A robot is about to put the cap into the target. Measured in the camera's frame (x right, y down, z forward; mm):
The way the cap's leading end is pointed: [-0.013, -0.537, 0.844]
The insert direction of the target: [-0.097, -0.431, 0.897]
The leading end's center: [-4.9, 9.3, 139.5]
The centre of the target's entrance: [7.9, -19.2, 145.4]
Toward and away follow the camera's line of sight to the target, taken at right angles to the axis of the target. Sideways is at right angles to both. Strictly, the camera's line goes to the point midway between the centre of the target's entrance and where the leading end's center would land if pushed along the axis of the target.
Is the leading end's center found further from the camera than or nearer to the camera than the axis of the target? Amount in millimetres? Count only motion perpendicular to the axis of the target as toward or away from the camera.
19.0 mm further

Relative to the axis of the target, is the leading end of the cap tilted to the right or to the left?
Right

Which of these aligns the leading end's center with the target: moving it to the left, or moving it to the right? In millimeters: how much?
19.5 mm right

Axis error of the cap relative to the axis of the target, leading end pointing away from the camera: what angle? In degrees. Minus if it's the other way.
-5
